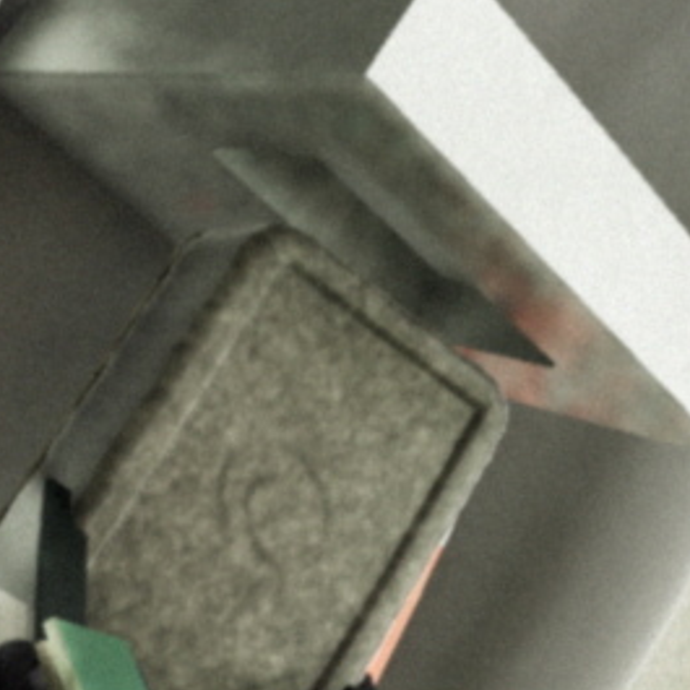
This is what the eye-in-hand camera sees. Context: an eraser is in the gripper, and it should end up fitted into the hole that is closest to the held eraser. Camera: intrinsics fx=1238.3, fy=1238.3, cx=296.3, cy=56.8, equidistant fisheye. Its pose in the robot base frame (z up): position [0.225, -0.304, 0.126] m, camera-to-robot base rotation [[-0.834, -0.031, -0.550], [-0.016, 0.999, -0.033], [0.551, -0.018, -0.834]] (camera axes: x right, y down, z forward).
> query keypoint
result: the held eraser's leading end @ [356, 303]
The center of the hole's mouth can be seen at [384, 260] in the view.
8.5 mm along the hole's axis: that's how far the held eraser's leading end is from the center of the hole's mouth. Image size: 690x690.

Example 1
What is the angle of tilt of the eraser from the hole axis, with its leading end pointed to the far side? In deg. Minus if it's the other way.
2

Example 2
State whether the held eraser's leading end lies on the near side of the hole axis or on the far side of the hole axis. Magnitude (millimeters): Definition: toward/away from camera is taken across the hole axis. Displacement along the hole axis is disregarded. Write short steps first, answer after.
Leading end at [356, 303], hole at [384, 260]
Gap along the axis ≈ 8.5 mm
Pushed straight in, it lands at [385, 257]
Its miss has a component of 2.7 px to the near side
Scale that way ≈ 1.78 px/mm
Offset = 2.7 / 1.78 = 1.5 mm
Final answer: near side, 1.5 mm

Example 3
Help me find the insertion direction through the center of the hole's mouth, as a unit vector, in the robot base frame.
[-0.62, -0.79, 0.00]

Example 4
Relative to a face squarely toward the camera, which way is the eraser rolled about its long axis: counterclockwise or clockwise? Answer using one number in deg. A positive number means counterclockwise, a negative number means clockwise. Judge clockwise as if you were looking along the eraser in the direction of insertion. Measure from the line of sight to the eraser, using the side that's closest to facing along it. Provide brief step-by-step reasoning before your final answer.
Across its leading end, its midline runs from [246, 218] to [458, 380]
Square to the camera, that would run from [231, 228] to [483, 377]
So it's rolled about 25° clockwise
Final answer: -25

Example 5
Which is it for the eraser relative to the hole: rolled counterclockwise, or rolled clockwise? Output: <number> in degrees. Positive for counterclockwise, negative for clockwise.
11

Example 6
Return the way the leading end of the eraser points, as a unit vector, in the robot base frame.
[-0.62, -0.79, -0.04]

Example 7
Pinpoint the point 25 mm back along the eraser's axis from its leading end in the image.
[271, 445]

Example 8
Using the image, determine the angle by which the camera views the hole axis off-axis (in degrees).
74°

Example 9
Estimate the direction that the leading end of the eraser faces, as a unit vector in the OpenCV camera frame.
[0.51, -0.77, 0.39]

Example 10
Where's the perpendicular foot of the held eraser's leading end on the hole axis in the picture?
[356, 306]

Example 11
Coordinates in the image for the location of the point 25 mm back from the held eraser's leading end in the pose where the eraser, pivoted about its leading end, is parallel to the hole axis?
[268, 443]
